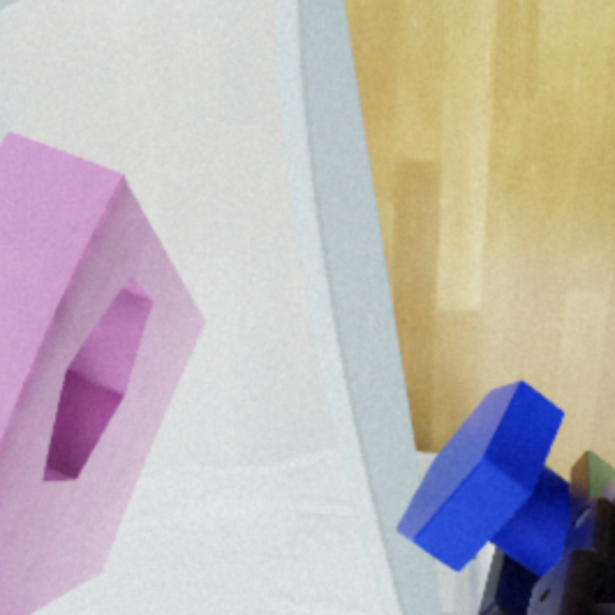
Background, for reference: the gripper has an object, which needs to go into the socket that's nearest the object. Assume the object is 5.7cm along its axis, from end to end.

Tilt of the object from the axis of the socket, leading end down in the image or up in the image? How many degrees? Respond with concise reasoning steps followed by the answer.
Leading end at (454, 458)
30 mm back along its center line: (553, 529)
If it were straight, that would be at (566, 507)
The difference has a component of 25.6 px down in the image
At about 4.14 px/mm, that's 25.6 / 4.14 = 6.2 mm
Its tail end leans asin(6.2 / 30) = 12° that way, so its leading end points up in the image
Answer: up, 12°
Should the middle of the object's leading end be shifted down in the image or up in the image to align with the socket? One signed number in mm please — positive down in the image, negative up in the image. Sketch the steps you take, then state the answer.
Leading end at (454, 458), socket at (99, 384)
Gap along the axis ≈ 78.8 mm
Pushed straight in, it lands at (143, 323)
Its miss has a component of 72.7 px up in the image
Scale that way ≈ 4.54 px/mm
Offset = 72.7 / 4.54 = 16.0 mm
Answer: +16.0
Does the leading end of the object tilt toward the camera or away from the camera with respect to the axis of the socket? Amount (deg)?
0°
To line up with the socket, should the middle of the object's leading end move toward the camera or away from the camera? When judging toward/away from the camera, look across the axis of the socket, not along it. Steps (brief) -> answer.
Leading end at (454, 458), socket at (99, 384)
Gap along the axis ≈ 78.8 mm
Pushed straight in, it lands at (143, 323)
Its miss has a component of 16.1 px away from the camera
Scale that way ≈ 1.13 px/mm
Offset = 16.1 / 1.13 = 14.2 mm
Answer: toward
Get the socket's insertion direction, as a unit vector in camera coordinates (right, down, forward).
[-0.91, -0.39, -0.15]
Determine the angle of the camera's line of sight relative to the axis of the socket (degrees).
75°
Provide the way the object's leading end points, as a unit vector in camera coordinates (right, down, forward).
[-0.81, -0.57, -0.15]
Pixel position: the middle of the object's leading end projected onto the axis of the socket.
(438, 529)
